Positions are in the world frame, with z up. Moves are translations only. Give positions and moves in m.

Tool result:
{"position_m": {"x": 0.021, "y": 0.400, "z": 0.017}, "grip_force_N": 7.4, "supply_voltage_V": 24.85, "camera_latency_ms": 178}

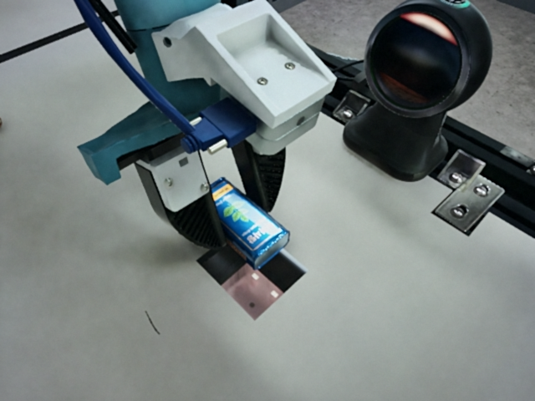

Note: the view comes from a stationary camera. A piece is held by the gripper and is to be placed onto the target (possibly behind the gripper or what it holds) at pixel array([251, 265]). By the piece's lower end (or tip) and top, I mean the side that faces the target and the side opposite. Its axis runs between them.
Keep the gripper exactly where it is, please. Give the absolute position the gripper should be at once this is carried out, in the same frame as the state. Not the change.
{"x": 0.021, "y": 0.400, "z": 0.017}
